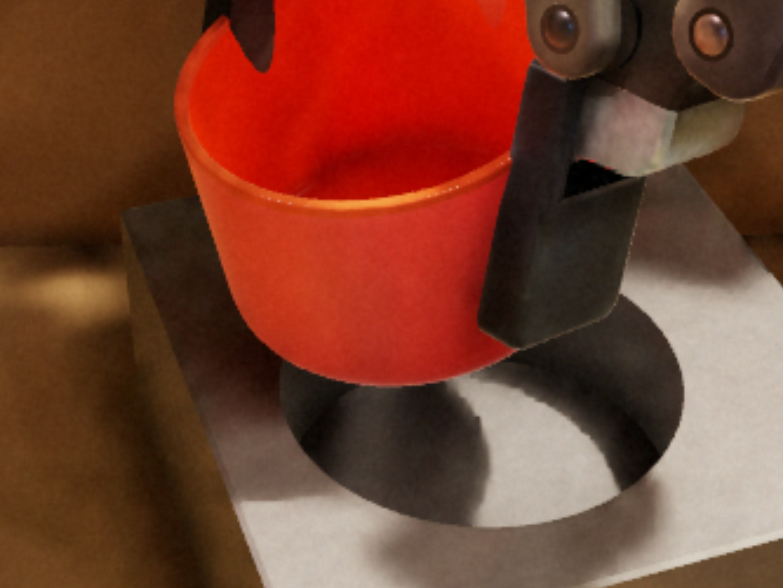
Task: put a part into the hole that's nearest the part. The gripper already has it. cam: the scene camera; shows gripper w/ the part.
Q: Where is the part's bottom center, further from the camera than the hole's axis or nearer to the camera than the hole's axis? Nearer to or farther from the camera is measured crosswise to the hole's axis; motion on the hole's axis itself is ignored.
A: Further

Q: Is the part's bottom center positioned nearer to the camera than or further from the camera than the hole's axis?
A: Further

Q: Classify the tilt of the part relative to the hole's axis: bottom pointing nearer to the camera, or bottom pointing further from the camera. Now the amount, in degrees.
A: 5 degrees further

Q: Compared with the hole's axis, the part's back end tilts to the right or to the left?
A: Left

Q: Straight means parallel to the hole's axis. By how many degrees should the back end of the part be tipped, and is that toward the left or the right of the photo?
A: 8°, toward the right.
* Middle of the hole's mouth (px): x=480, y=378
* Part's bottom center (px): x=413, y=263
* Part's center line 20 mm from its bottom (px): x=392, y=156
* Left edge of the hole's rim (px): x=279, y=374
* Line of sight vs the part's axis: 46 degrees
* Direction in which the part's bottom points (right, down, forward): [0.16, 0.75, 0.64]
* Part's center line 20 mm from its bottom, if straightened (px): x=413, y=147
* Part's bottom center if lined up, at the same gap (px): x=482, y=325
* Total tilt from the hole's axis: 10 degrees
